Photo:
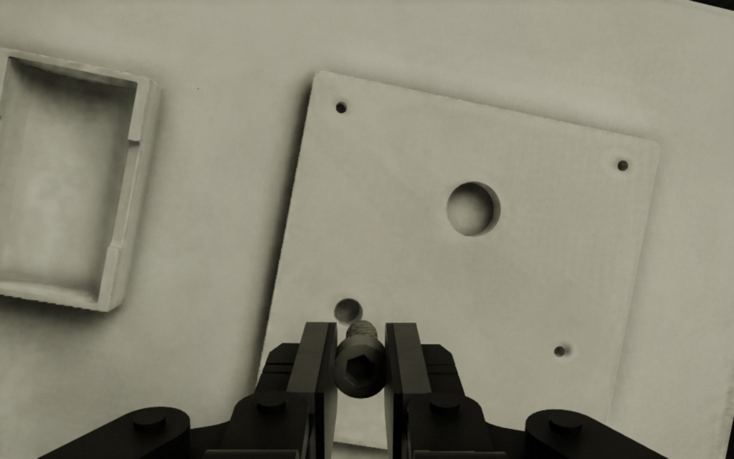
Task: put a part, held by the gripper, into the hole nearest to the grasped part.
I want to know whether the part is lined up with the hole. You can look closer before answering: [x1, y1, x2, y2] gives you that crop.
[290, 270, 410, 390]
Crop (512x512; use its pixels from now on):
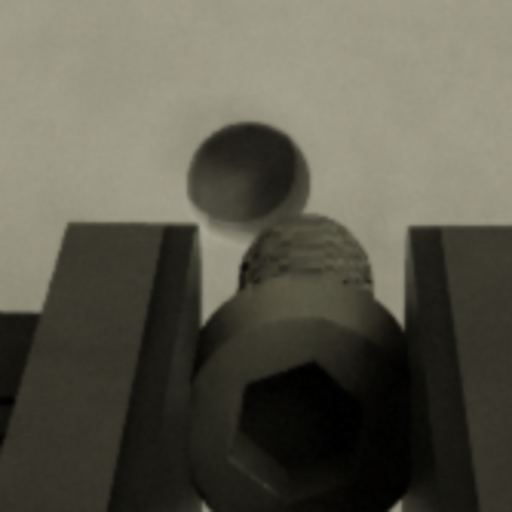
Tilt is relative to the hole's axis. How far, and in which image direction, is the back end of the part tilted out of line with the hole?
6° to the left
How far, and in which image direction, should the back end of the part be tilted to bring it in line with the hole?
6° to the right
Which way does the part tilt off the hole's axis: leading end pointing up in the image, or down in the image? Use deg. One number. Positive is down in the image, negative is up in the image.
-6
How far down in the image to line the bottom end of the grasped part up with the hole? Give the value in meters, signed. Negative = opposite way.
-0.0003
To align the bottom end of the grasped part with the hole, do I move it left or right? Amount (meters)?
0.0007 m left
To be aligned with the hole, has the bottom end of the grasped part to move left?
yes
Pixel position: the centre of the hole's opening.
(247, 184)
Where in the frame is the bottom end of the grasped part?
(306, 278)
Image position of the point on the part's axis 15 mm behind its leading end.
(303, 356)
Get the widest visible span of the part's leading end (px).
135
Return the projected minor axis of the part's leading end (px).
128
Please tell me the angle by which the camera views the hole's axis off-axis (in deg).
10
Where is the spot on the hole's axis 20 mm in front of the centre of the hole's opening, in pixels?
(273, 232)
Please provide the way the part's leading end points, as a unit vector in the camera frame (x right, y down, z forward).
[0.00, -0.13, 0.99]
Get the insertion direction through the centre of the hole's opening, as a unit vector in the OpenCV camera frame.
[-0.11, -0.04, 0.99]
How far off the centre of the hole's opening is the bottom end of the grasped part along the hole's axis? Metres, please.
Can't tell exactly when looking along the axis: roughly 0.0200 to 0.0420 m. A look from the side would help.
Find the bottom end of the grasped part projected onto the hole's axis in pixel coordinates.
(295, 273)
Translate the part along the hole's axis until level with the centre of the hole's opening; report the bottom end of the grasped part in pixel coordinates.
(257, 188)
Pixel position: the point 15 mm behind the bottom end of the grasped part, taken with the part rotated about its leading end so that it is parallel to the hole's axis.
(334, 329)
